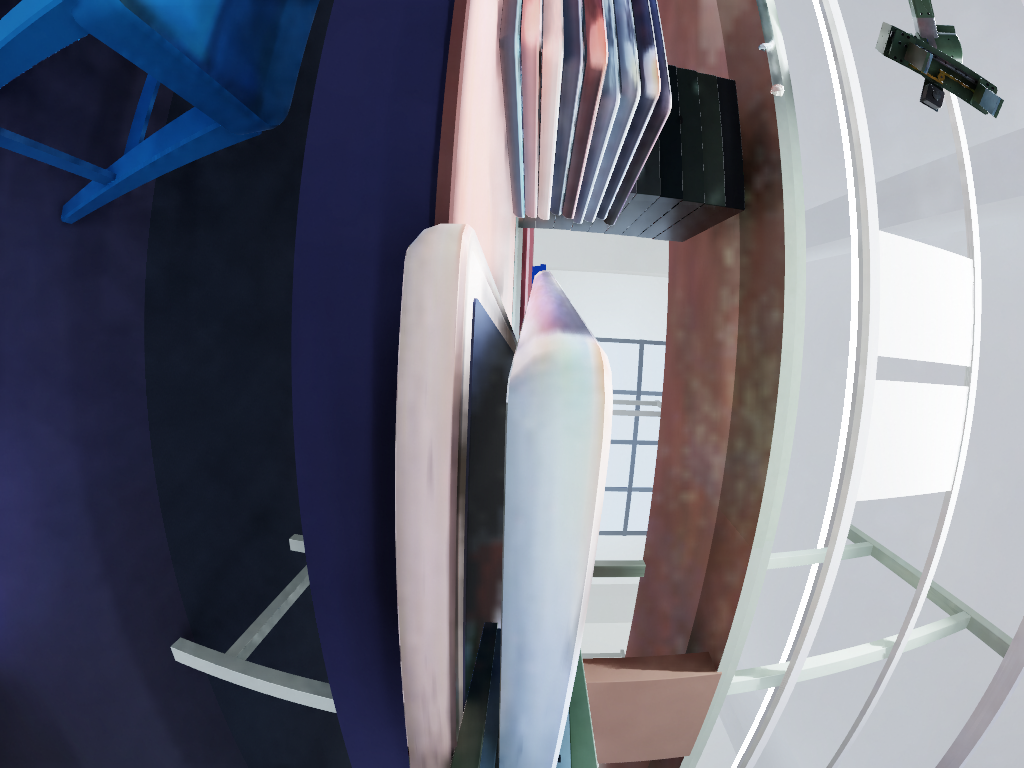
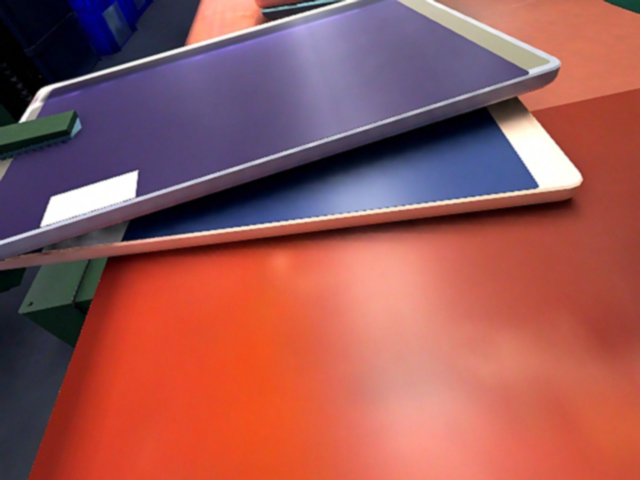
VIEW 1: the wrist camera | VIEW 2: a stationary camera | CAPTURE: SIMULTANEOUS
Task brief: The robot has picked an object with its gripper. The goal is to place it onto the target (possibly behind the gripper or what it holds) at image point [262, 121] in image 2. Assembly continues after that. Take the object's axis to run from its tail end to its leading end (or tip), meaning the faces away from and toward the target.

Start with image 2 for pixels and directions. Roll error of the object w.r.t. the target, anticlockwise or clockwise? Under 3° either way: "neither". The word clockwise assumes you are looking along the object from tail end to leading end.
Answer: anticlockwise
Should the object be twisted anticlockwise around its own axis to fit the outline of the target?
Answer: no
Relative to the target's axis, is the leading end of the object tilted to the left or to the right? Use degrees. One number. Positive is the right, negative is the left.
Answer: 0
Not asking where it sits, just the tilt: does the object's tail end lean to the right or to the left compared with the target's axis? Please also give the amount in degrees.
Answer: 0°
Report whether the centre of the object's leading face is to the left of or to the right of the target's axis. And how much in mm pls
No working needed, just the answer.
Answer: left, 4 mm
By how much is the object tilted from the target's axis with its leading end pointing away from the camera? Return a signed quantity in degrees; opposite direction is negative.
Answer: 0
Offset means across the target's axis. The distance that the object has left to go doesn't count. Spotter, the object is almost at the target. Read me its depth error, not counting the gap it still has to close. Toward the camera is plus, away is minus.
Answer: -18 mm
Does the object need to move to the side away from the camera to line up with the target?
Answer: No
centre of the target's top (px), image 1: (503, 509)
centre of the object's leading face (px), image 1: (523, 481)
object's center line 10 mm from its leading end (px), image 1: (545, 482)
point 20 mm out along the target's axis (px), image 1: (543, 511)
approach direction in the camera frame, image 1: [-1.00, -0.04, 0.04]
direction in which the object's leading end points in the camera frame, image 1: [-1.00, -0.04, 0.05]
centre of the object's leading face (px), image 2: (248, 96)
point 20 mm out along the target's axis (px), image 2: (252, 90)
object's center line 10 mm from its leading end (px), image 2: (243, 80)
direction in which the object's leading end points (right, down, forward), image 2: [0.16, 0.66, 0.74]
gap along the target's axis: 10 mm
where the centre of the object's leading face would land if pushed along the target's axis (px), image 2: (252, 109)
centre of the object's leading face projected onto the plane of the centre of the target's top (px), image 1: (503, 480)
